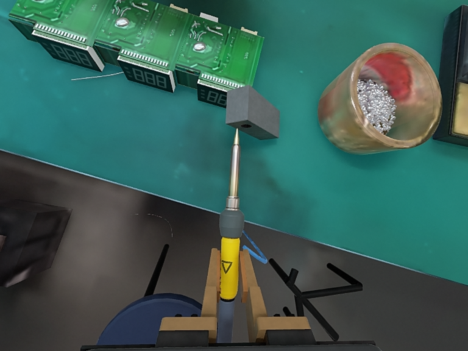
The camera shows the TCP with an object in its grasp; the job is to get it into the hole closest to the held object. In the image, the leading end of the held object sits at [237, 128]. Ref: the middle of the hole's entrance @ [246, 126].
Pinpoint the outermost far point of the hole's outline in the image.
[245, 127]

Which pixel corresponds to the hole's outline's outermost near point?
[246, 124]

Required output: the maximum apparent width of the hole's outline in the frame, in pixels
11

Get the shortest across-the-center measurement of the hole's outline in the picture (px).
3

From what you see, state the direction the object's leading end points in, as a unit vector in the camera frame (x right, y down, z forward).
[0.06, -1.00, 0.07]

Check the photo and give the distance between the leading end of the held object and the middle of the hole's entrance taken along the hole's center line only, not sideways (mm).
1.9

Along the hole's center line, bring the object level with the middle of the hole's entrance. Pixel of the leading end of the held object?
[237, 125]

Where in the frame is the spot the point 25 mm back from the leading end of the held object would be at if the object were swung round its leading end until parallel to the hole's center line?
[235, 158]

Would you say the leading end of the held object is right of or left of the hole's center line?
left

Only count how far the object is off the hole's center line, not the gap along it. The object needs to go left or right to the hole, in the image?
Right

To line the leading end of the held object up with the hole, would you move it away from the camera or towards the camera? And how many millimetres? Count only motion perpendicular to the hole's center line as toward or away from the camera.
Unclear from this view: somewhere between 2.0 mm towards and 9.0 mm away. A closer look or another angle would help.

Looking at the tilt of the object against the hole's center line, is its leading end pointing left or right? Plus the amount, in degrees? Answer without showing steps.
1° right

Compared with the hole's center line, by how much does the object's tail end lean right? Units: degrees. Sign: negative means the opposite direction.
-1

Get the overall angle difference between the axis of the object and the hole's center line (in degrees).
1
